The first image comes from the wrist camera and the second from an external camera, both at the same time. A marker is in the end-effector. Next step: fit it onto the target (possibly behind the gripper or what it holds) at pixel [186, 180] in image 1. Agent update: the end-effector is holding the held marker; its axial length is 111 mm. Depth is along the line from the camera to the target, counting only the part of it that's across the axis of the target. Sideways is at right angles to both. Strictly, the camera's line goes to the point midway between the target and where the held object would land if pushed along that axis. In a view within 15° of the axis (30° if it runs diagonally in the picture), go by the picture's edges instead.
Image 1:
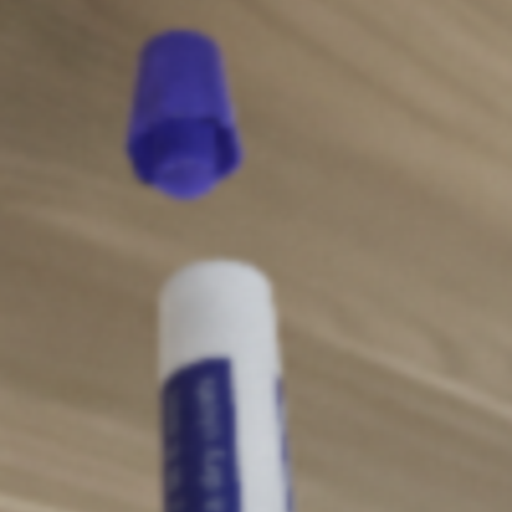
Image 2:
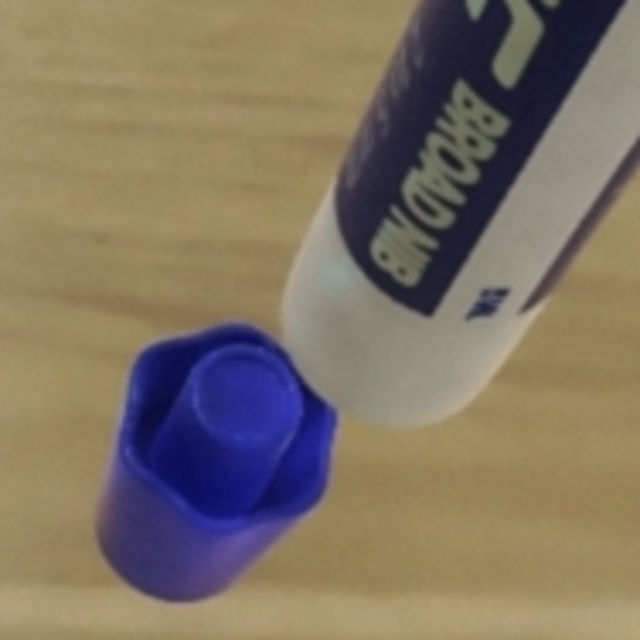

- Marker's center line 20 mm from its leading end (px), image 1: [222, 406]
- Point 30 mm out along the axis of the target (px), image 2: [343, 218]
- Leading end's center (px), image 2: [388, 327]
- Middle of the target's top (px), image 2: [245, 396]
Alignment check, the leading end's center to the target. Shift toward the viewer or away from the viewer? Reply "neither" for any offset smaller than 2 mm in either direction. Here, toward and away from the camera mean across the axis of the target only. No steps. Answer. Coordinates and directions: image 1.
Toward
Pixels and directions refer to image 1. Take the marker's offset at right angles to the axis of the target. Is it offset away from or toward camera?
Away
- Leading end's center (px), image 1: [215, 294]
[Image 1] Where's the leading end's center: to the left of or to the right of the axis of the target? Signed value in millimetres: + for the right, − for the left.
3.5
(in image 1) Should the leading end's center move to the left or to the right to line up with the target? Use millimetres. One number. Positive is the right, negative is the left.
-3.5
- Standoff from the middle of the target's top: 18.6 mm
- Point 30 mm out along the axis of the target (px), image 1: [194, 334]
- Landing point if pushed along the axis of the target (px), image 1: [209, 204]
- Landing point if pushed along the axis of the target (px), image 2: [324, 428]
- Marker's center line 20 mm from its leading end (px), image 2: [467, 193]
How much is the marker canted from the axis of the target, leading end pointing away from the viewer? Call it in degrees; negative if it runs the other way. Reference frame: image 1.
1
